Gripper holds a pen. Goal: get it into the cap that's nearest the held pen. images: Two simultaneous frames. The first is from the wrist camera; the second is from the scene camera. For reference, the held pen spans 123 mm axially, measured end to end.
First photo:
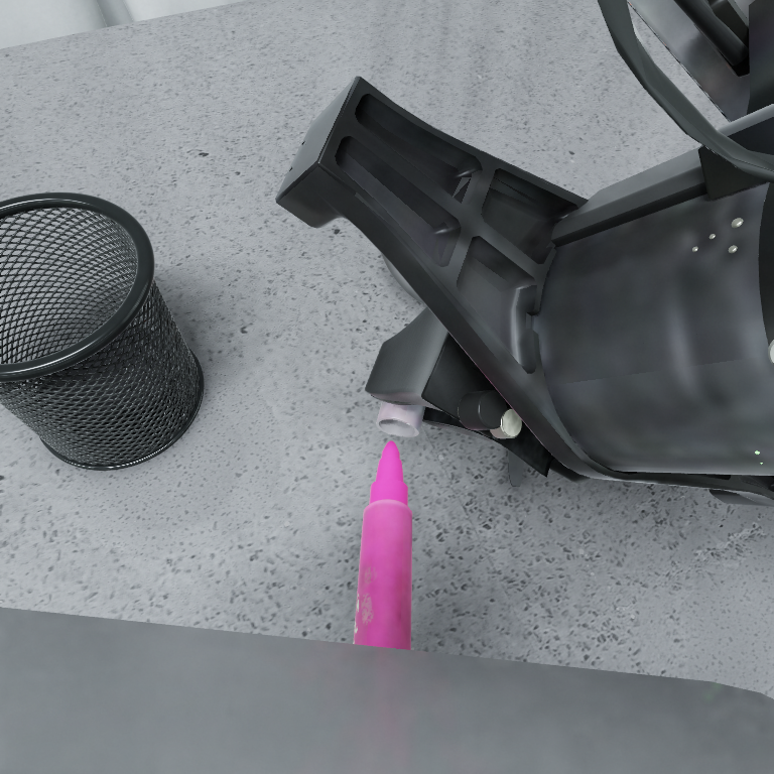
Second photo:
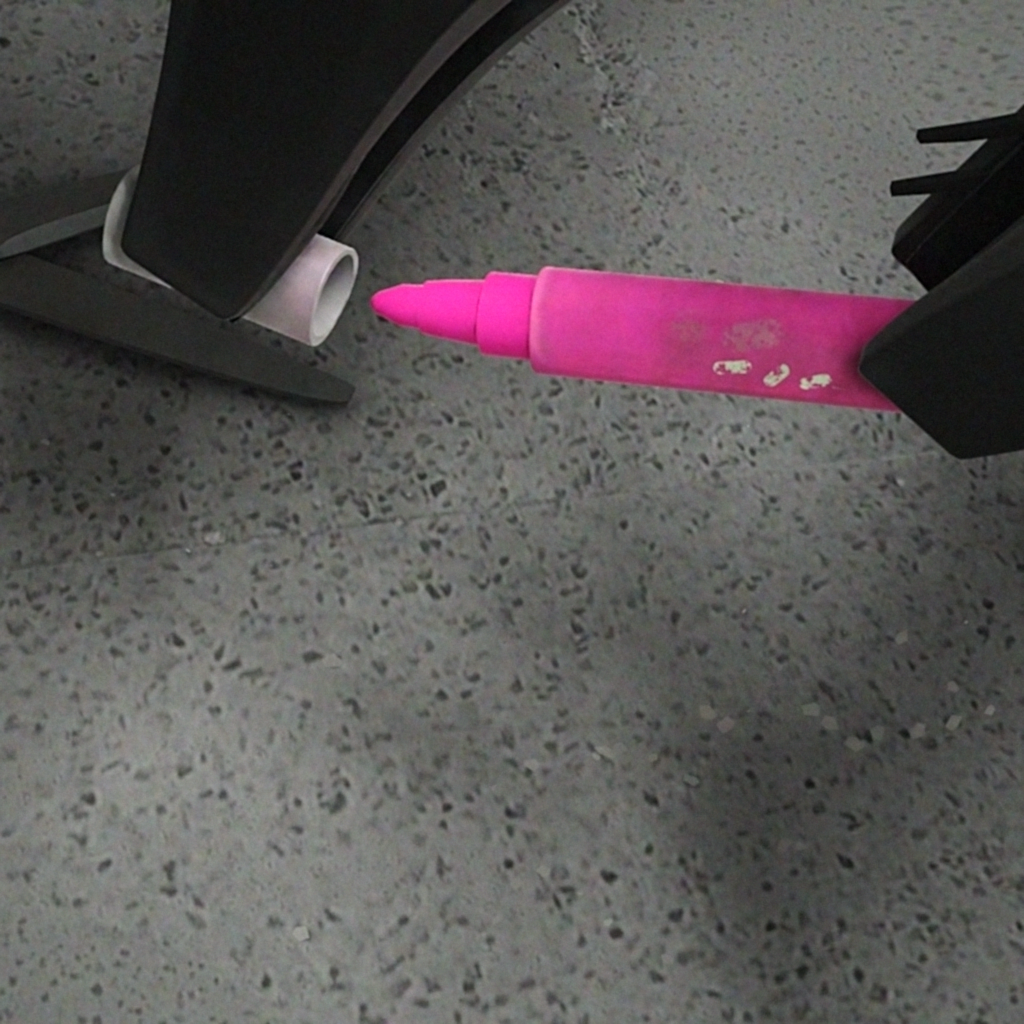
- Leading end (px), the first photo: (391, 441)
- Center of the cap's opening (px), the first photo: (396, 427)
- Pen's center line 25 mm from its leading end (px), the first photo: (388, 511)
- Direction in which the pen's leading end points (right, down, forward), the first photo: [0.04, -0.78, 0.62]
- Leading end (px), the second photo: (371, 302)
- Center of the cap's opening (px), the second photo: (333, 295)
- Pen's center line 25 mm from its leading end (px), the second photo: (542, 318)
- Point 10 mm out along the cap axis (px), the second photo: (396, 321)
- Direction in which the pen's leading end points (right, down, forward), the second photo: [-0.96, -0.11, 0.25]
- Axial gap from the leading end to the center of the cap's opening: 6.1 mm
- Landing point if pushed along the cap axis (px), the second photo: (332, 286)
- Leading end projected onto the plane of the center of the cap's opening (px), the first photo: (395, 424)

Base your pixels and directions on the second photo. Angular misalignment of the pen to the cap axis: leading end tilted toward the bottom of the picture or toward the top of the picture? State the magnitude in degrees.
16° down

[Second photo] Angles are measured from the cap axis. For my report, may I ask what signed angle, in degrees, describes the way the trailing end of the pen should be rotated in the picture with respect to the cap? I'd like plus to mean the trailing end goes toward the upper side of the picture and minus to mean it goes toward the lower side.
-16°

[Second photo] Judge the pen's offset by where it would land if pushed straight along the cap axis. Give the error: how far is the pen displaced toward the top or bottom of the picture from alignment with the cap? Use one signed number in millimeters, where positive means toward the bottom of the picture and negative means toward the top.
-1.1 mm

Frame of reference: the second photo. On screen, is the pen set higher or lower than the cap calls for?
higher

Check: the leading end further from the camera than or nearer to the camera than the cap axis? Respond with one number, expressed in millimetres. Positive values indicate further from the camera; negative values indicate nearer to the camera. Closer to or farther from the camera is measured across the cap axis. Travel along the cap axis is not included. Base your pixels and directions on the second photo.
-2.1

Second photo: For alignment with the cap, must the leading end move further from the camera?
Yes

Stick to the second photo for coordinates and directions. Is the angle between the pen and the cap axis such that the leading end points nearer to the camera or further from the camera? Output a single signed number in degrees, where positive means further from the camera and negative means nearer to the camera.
+2

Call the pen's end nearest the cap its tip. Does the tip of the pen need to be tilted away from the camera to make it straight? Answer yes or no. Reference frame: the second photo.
no

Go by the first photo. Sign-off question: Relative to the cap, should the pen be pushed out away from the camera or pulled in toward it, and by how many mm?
Out away from the camera, 2.3 mm

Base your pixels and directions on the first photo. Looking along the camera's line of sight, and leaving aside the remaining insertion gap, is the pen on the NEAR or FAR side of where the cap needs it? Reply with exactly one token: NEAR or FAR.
NEAR

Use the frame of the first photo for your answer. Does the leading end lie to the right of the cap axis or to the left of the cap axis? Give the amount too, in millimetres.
0.6 mm left
